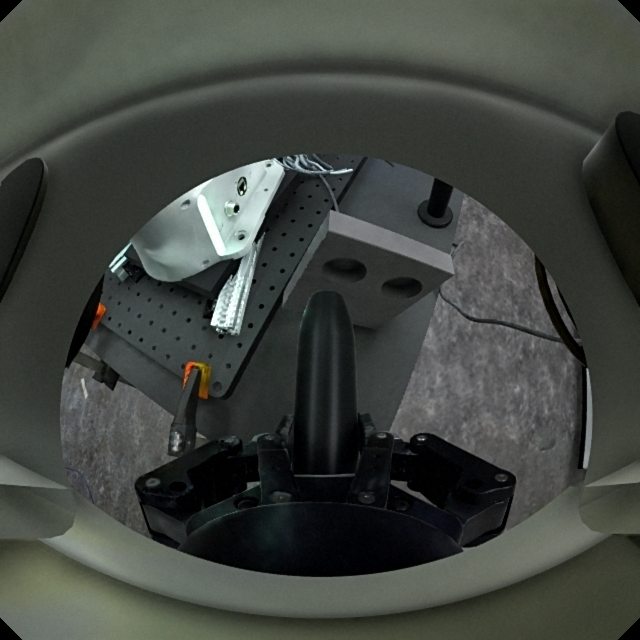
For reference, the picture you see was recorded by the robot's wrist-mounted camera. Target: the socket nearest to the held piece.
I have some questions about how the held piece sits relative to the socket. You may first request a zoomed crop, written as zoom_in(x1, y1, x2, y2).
zoom_in(190, 210, 460, 480)
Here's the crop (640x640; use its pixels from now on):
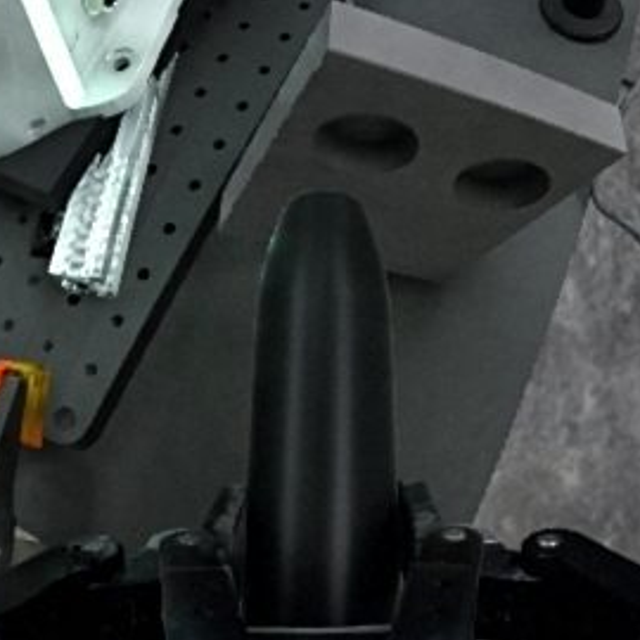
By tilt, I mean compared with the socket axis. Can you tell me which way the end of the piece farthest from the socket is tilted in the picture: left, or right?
Right
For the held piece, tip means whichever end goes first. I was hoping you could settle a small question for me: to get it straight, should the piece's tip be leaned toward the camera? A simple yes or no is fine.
Yes
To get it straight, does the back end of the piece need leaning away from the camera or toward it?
Away from the camera
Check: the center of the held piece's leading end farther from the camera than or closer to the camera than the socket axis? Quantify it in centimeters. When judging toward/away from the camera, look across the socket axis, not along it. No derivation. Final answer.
Closer, 0.1 cm
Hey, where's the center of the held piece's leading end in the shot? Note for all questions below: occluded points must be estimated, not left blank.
(323, 210)
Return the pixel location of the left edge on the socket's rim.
(310, 142)
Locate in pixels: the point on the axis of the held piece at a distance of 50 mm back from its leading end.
(323, 362)
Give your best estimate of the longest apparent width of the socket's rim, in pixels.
109 px
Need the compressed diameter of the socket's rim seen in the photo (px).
61 px
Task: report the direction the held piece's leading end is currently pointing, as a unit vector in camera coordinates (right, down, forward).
[0.01, -0.87, 0.49]
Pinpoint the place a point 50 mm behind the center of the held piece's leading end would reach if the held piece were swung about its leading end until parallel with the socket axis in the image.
(312, 366)
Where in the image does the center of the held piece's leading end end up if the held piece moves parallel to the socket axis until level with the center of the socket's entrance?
(328, 142)
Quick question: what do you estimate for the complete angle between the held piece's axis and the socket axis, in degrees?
6°
